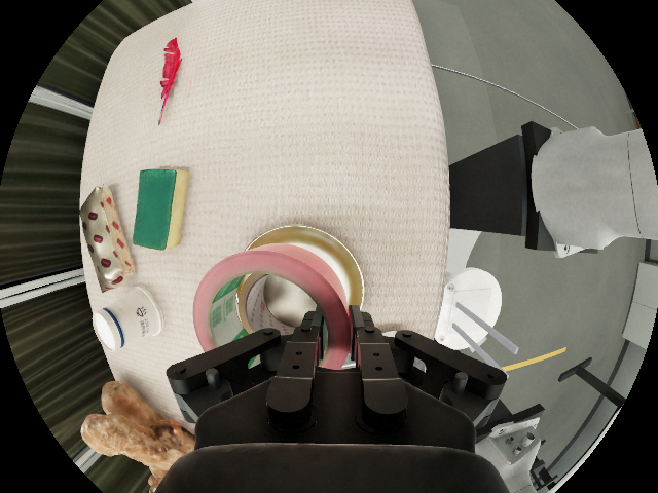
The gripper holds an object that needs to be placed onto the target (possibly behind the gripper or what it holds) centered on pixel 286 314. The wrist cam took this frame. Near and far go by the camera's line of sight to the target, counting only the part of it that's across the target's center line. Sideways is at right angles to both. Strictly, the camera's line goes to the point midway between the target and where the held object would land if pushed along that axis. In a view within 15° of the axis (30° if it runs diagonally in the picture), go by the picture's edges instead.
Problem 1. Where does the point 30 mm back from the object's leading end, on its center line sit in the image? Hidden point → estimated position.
[270, 325]
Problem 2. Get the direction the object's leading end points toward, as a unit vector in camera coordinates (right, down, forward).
[0.03, -0.10, 0.99]
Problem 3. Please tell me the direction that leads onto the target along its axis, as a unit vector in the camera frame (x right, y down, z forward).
[0.04, -0.11, 0.99]
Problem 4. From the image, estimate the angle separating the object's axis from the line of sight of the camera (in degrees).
25°
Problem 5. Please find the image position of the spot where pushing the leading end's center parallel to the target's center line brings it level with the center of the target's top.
[286, 300]
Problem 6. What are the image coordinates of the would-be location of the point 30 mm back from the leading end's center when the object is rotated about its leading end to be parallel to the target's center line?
[270, 326]
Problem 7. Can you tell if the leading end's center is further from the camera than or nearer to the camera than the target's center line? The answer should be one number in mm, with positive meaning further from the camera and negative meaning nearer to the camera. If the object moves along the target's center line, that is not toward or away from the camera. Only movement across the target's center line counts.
-11.3
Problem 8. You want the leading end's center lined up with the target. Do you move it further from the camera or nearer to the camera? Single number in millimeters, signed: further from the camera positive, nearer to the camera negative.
+11.3
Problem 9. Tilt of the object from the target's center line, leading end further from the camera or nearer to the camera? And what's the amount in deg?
further, 1°
